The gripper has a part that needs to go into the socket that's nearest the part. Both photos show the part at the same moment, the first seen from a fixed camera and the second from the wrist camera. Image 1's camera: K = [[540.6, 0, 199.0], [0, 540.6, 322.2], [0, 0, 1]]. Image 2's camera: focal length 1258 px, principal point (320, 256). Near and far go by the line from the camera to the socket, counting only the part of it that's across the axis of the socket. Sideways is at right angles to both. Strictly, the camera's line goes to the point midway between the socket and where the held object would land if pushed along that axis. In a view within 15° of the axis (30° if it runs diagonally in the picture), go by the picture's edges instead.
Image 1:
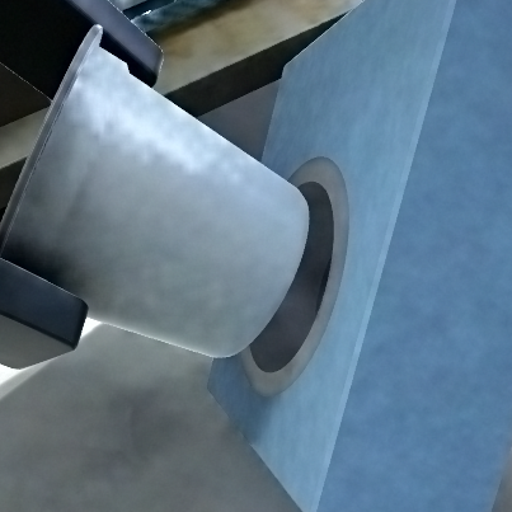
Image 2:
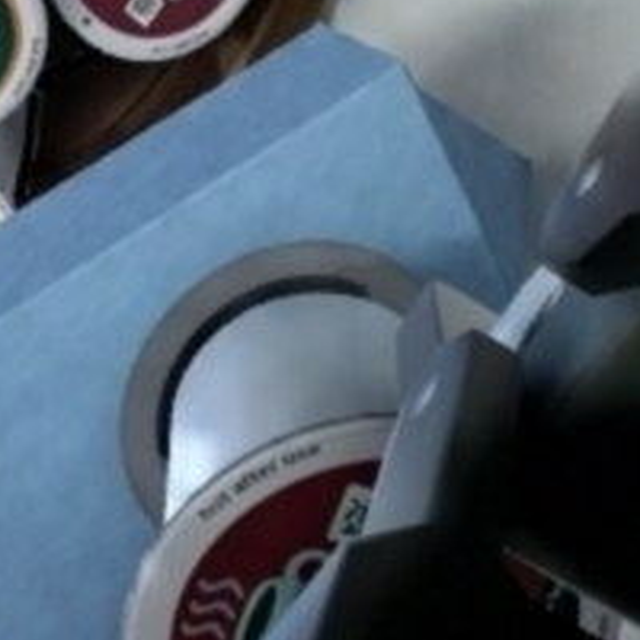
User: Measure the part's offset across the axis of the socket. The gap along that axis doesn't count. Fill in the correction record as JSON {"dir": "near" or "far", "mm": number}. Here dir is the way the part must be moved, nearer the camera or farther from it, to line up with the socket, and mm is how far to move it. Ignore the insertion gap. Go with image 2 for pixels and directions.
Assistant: {"dir": "far", "mm": 3.1}
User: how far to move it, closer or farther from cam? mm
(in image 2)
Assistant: farther, 3.1 mm
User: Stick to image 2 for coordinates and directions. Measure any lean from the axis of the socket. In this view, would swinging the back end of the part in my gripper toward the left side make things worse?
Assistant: Yes
